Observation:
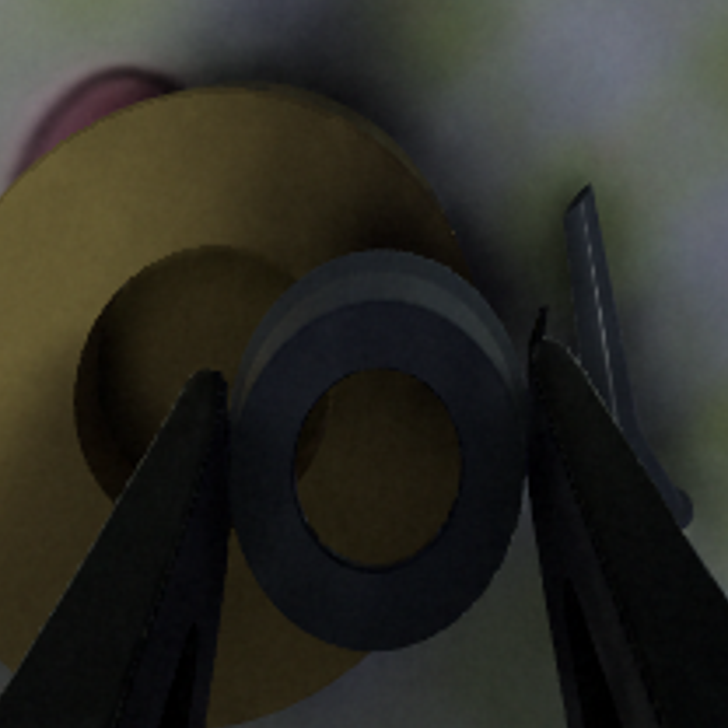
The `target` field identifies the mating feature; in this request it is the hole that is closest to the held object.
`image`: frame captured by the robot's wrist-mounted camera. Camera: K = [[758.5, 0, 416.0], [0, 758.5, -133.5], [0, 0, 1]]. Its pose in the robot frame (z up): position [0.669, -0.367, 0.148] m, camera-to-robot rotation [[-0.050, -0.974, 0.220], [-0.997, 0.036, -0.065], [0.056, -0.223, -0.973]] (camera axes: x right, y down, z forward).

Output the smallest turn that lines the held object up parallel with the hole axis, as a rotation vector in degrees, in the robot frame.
[1, -6, 0]

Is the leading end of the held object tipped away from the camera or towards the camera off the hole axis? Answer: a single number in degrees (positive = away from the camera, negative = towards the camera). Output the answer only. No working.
5

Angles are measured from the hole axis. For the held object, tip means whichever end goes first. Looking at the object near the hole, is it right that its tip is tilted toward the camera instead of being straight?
No

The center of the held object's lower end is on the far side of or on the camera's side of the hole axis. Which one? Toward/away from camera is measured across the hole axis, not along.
camera's side

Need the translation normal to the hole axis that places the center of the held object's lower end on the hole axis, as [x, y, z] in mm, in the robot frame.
[-3.2, 25.2, 0.0]

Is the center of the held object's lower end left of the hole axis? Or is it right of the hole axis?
right

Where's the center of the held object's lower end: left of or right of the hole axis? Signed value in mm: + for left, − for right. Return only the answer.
-23.3
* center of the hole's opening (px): (205, 385)
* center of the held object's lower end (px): (379, 413)
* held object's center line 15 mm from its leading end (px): (378, 465)
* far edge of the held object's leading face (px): (340, 594)
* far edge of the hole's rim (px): (166, 532)
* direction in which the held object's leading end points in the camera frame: [-0.04, 0.32, 0.95]
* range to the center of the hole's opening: 13.7 cm
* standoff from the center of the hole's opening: 20.6 mm
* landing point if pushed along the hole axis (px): (378, 347)
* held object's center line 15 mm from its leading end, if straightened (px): (380, 482)
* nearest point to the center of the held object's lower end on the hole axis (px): (168, 461)
